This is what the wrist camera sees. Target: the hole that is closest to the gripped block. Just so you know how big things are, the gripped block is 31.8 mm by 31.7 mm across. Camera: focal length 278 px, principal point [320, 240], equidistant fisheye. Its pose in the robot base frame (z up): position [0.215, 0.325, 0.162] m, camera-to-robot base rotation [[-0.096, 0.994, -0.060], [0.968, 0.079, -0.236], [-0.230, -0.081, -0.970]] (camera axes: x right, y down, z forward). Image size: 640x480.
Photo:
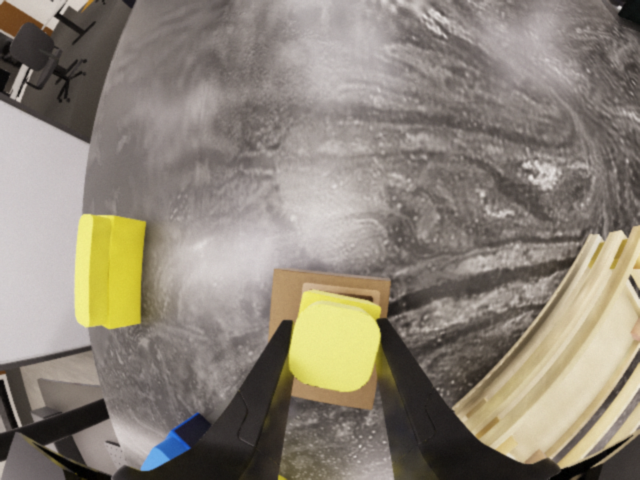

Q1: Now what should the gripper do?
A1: Tilt the gripped block's back end 10° left and 4° down in the image, pivoting on its leading end. Twist it 6° counterclockwise, as seen from its back end. Shift the gripped block 1.9 mm down in the image. Then guide it straight in.
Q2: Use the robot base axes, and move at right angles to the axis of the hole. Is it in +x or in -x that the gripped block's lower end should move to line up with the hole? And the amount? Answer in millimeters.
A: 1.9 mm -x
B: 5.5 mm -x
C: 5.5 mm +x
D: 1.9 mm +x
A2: D
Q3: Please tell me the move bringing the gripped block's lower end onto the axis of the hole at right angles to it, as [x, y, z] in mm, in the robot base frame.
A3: [1.9, 0.3, 0.0]
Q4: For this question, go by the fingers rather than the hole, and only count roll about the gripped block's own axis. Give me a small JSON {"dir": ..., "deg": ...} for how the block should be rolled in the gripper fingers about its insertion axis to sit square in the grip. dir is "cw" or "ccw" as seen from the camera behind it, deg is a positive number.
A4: {"dir": "ccw", "deg": 13}
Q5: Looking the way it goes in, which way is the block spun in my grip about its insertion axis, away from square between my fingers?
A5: Clockwise
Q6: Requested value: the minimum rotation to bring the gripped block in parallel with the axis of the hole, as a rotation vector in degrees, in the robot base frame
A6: [10, 5, 0]
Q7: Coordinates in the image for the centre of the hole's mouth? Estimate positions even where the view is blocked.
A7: [336, 325]
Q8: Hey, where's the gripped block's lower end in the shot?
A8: [334, 324]
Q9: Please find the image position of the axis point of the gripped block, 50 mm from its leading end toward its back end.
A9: [334, 344]
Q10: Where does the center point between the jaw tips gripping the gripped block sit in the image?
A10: [332, 327]
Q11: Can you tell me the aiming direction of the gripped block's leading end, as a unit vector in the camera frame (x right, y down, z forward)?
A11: [0.05, 0.16, 0.99]
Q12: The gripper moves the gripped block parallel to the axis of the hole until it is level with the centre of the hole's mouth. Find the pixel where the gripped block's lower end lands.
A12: [336, 321]
